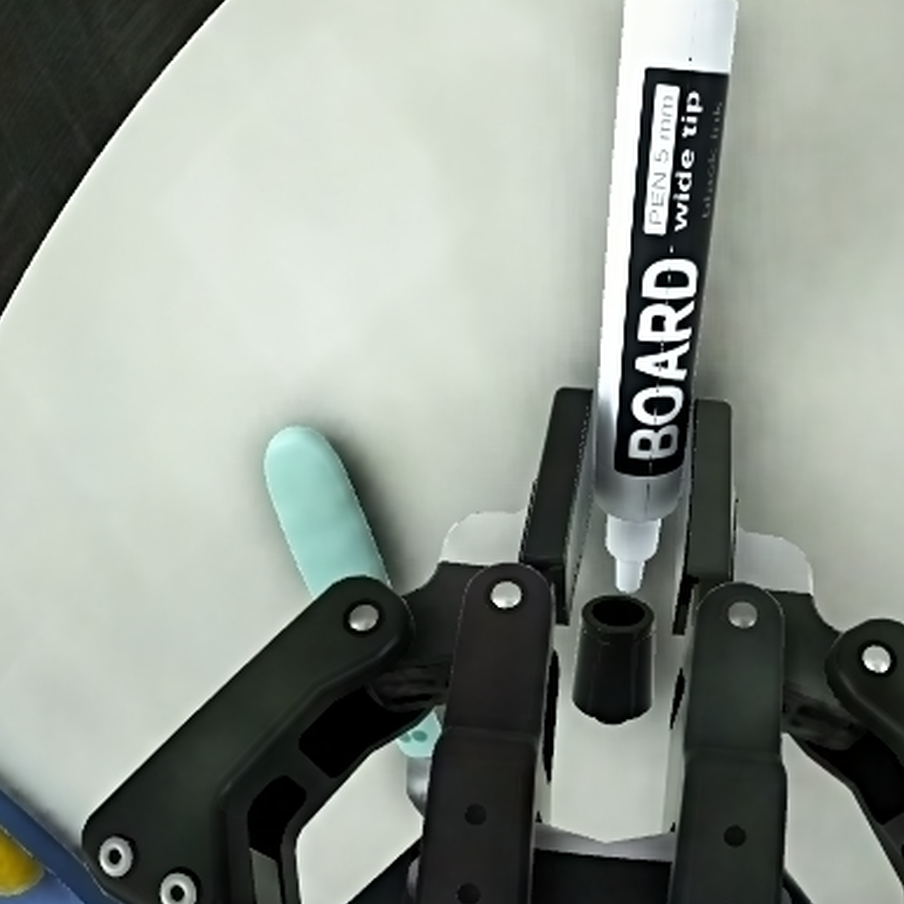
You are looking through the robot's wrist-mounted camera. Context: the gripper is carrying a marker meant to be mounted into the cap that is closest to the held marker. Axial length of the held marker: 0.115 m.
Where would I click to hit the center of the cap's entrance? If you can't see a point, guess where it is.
x=618, y=612
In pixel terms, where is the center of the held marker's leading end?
x=627, y=587
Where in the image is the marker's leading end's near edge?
x=627, y=595
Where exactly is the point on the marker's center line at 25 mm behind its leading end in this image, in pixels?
x=636, y=493
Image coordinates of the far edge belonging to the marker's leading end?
x=628, y=579
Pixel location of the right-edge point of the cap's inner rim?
x=644, y=614
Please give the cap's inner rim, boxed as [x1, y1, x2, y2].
[591, 599, 644, 626]
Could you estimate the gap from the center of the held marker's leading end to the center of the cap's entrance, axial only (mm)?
2.9
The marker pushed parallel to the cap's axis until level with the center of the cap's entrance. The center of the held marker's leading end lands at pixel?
x=626, y=598
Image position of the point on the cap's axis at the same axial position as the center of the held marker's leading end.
x=618, y=601
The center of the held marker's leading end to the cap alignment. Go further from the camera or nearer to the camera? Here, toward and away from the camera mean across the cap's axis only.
nearer
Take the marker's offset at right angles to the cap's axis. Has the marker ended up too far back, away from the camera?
Yes
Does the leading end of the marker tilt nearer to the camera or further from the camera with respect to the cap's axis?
further
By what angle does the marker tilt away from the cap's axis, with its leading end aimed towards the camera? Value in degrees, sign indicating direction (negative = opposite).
-13
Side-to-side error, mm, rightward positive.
1.6 mm
